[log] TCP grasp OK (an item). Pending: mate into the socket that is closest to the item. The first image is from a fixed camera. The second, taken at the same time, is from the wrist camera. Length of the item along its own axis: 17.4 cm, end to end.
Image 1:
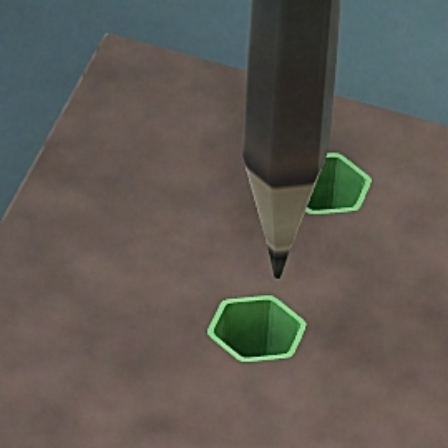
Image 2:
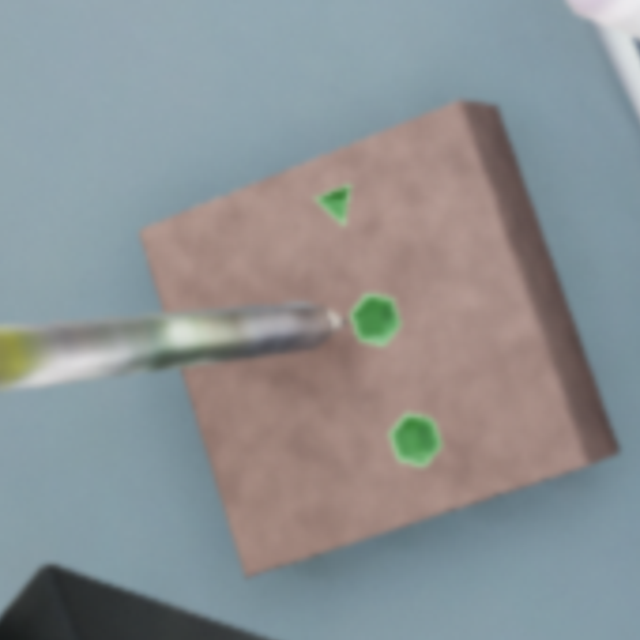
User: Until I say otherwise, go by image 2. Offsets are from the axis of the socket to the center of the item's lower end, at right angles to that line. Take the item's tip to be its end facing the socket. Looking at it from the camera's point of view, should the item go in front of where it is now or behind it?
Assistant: front

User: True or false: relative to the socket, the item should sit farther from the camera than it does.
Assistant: False

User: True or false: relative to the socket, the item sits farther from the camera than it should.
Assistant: True
